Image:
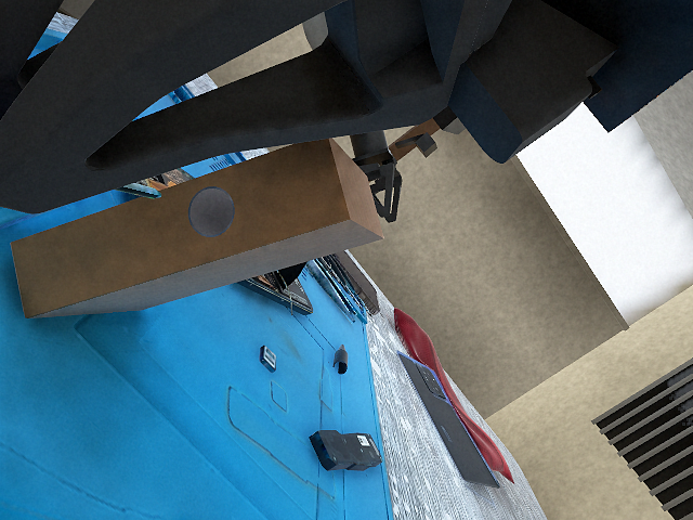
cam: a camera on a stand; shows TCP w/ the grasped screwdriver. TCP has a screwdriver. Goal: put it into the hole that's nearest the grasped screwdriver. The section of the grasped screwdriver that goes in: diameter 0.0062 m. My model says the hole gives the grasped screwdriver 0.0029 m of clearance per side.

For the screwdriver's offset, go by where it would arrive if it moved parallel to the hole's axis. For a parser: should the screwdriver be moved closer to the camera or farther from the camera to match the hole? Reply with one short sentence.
It should be moved closer to the camera.
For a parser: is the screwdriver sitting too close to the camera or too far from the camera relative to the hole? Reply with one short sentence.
It is too far from the camera.
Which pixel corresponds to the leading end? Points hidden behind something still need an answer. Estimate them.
(160, 195)
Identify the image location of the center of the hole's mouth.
(211, 211)
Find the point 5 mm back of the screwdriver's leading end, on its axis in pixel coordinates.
(147, 192)
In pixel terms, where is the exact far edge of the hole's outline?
(190, 205)
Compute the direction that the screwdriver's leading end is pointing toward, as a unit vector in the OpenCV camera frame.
[0.23, 0.03, 0.97]
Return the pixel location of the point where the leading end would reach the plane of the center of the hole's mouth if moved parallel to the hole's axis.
(195, 205)
